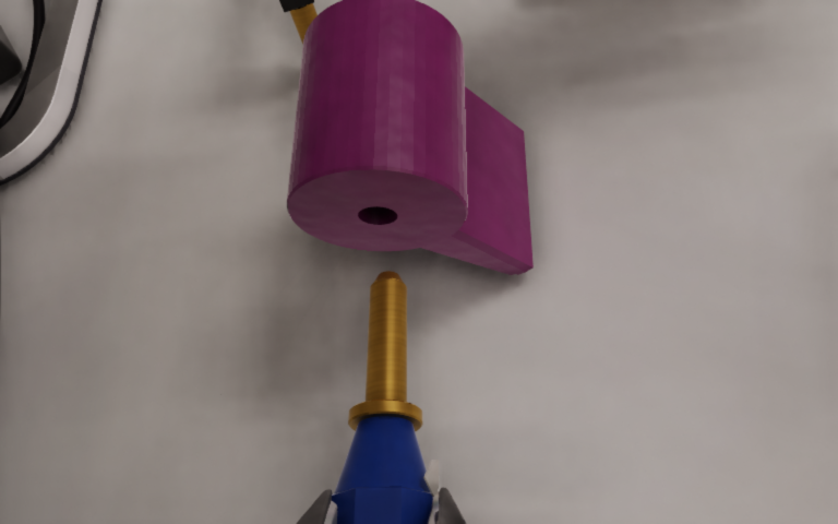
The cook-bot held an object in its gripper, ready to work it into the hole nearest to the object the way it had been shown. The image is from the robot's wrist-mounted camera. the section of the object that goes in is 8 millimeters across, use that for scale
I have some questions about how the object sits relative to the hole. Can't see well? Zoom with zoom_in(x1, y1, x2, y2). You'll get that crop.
zoom_in(300, 150, 620, 470)
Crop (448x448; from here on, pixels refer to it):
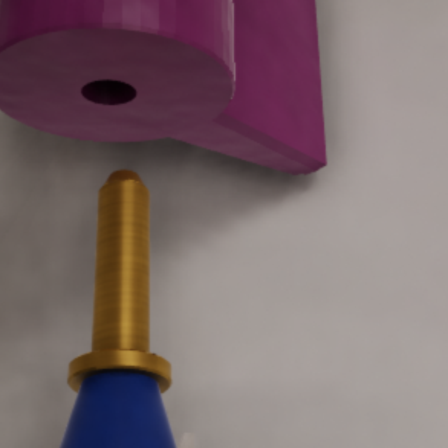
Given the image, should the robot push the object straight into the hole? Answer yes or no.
No. Tilt the object's back end 11° away from the camera, pivoting on its leading end. Move the object 0.0029 m left and 0.0038 m toward the camera. Then push it straight in.
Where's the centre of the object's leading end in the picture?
[124, 176]
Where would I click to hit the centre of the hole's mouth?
[109, 92]
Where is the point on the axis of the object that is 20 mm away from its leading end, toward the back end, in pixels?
[121, 295]
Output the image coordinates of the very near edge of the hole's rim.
[109, 79]
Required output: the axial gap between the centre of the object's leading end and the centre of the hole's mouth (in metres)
0.0125
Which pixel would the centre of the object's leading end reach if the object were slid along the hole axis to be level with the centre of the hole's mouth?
[126, 104]
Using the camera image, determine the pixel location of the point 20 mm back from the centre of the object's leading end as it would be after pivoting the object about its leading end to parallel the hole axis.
[120, 303]
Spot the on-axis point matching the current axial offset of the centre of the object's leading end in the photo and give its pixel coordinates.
[106, 166]
